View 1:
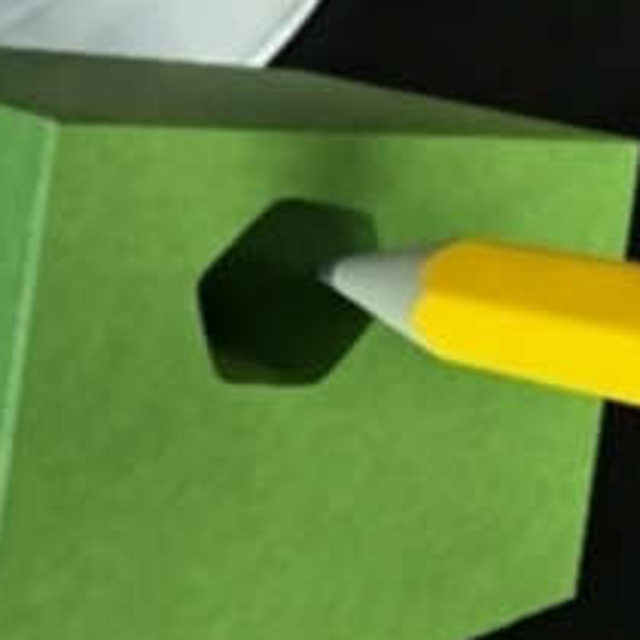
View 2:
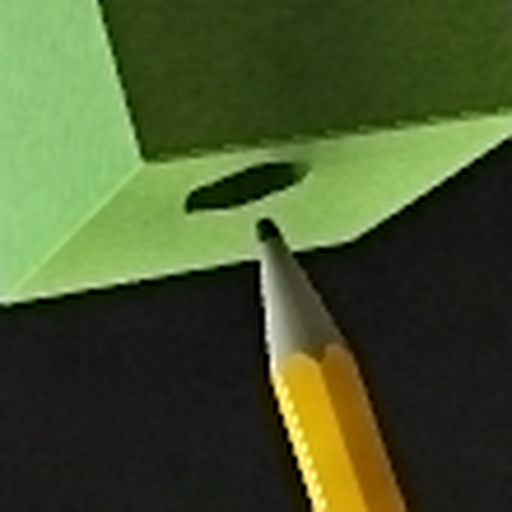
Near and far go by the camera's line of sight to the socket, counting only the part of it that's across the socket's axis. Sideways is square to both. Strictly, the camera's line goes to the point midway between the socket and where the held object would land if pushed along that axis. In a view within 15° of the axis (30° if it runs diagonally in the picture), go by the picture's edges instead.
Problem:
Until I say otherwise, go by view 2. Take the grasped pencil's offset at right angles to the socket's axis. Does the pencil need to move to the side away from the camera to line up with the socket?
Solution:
Yes
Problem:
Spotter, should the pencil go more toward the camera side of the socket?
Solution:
No
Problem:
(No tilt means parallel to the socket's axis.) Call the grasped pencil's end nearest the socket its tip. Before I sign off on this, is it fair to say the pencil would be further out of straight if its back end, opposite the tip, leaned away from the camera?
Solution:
No
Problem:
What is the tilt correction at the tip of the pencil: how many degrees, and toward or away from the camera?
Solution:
6° toward the camera
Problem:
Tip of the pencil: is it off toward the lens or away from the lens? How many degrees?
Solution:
Away from the lens, 6°
